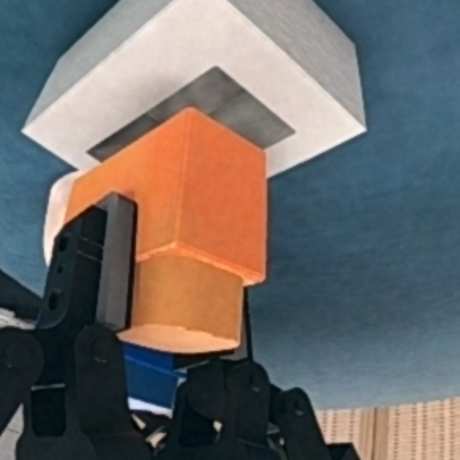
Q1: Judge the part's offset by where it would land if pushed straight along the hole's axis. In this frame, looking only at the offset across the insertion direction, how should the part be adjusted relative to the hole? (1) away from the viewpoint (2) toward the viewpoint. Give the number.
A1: 2
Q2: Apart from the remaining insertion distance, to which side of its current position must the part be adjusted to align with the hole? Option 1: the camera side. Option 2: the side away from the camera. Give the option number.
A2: 1
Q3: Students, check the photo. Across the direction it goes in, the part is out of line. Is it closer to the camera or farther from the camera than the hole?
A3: Farther
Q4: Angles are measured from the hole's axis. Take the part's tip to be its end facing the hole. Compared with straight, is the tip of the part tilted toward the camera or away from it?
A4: The tip is tilted 3° toward the camera.
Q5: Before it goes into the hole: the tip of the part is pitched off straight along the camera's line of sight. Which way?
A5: Toward the lens
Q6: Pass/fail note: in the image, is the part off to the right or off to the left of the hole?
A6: Off to the left
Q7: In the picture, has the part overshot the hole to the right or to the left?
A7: It has overshot to the left.
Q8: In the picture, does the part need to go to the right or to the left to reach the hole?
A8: It needs to go to the right.
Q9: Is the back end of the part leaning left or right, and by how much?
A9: Right, 5°
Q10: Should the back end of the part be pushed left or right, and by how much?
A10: Left, 5°
